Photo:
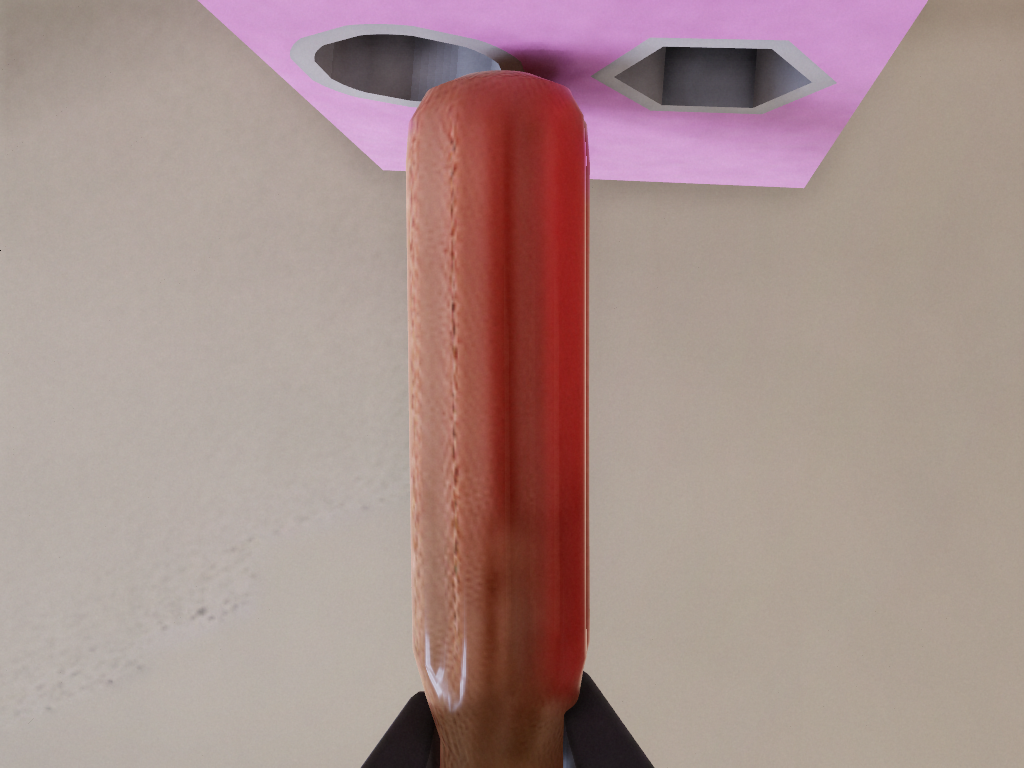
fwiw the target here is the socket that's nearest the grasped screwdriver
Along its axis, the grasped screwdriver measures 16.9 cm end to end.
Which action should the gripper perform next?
Swing the grasped screwdriver's back end 5.3° left and 5.2° towards the camera, pivoting on its leading end. Move the grasped screwdriver 8.6 mm left and 4.4 mm away from the camera. Then push it straight in.
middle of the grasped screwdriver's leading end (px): (498, 74)
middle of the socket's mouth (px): (411, 71)
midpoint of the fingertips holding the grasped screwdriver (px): (500, 722)
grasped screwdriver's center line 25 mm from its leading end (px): (500, 331)
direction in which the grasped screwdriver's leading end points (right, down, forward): [-0.01, -1.00, -0.07]
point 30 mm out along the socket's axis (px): (387, 366)
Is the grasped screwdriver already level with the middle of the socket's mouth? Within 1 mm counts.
yes
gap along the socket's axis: 0.9 mm
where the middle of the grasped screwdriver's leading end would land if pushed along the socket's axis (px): (499, 65)
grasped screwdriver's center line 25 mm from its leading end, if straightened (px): (478, 330)
